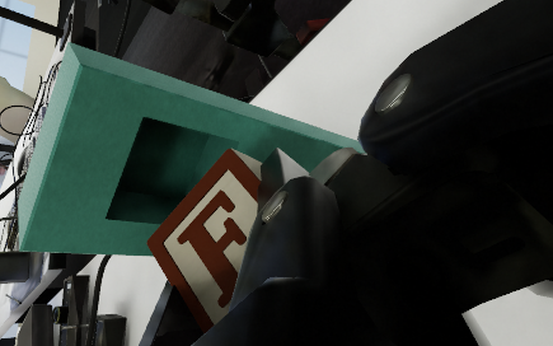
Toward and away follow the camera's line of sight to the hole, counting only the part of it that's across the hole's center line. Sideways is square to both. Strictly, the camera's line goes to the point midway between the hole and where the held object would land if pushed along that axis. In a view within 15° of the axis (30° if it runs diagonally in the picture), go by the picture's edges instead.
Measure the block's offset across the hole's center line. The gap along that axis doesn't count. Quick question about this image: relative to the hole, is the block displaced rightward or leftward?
It's displaced rightward.
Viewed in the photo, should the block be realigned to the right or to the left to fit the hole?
Left
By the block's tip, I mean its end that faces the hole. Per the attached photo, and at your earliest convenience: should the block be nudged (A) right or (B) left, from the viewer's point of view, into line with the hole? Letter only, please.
B
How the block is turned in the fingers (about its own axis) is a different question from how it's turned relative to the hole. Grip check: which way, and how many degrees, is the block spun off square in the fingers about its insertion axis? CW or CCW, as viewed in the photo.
CW 2°
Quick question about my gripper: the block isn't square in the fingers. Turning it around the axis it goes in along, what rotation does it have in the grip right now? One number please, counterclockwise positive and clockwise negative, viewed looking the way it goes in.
-2°
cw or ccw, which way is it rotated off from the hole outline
cw
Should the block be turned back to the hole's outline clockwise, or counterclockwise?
counterclockwise
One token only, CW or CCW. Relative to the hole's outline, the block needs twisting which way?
CCW
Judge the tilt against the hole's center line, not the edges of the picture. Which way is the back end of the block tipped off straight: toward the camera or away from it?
The back end is tipped away from the camera.
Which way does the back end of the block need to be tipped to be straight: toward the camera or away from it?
The back end needs to be tipped toward the camera.
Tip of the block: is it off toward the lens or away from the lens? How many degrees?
Toward the lens, 20°
